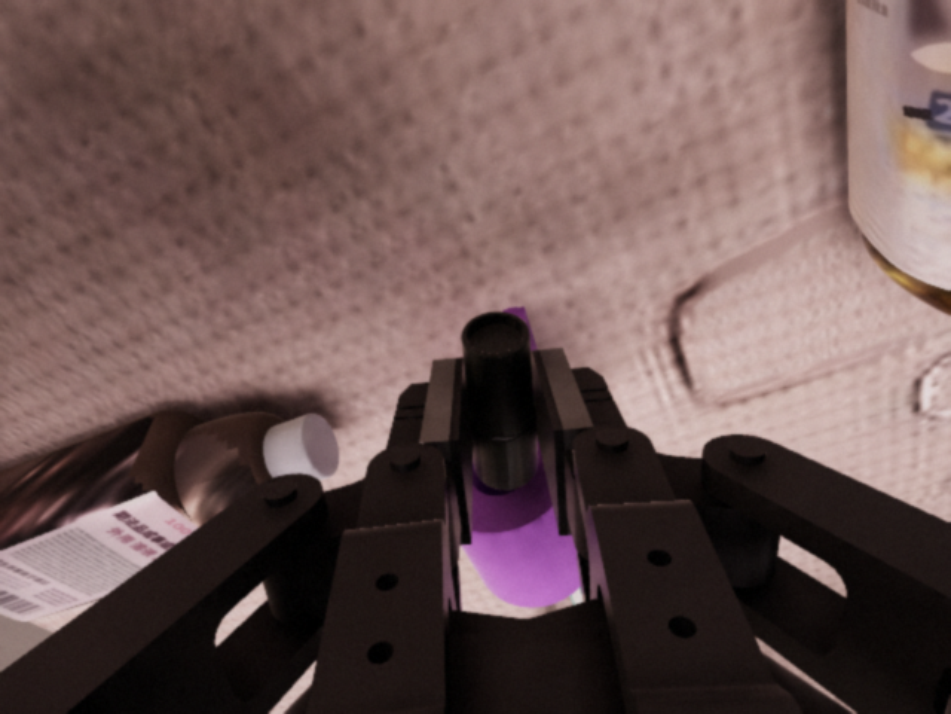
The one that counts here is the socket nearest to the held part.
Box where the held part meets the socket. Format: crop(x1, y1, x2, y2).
crop(380, 260, 650, 530)
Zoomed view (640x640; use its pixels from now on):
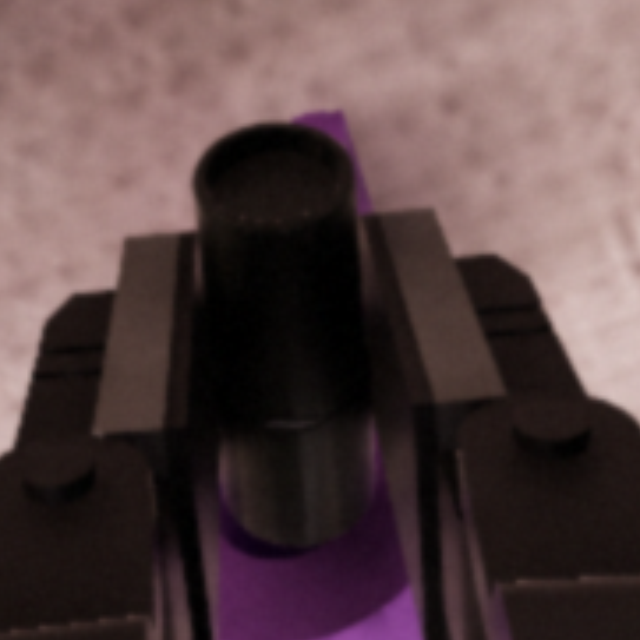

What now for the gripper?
Swing the held part's tail end 11° left and 5° farther from the camera, pivoting on its leading end. Move the held part 2 mm left and 4 mm farther from the camera. Then slide it straight in.

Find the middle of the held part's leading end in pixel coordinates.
(298, 482)

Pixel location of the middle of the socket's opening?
(285, 493)

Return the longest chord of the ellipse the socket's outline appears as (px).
153

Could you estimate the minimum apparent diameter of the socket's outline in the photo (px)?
121

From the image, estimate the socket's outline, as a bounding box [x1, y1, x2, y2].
[212, 431, 360, 559]

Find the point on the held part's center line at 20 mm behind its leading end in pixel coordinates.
(288, 357)

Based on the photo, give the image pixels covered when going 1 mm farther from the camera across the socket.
7.4

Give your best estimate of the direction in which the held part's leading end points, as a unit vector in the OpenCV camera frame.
[0.08, 0.71, 0.70]

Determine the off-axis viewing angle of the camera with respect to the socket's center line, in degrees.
39

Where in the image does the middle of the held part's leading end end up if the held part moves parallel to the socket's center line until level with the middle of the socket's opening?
(312, 512)
